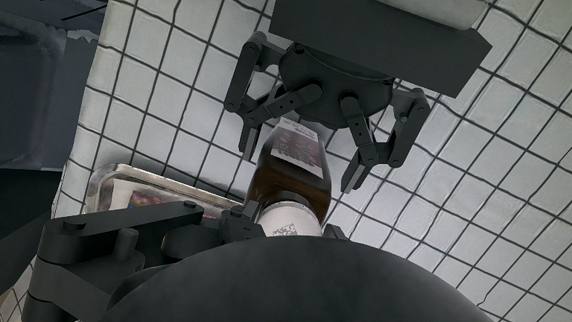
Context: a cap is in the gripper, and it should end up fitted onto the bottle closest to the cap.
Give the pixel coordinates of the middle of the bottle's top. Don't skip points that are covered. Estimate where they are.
[285, 221]
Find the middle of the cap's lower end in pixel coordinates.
[286, 235]
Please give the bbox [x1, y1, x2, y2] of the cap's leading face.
[252, 200, 321, 268]
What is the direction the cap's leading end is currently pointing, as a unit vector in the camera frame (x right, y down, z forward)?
[-0.01, -0.04, 1.00]
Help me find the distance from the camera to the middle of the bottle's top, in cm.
20.1 cm
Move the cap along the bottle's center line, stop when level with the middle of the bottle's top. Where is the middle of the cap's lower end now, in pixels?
[288, 218]
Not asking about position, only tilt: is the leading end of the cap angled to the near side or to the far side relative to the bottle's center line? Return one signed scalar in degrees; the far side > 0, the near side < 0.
+17.3
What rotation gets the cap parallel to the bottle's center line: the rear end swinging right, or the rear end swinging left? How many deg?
Left, 2.6°
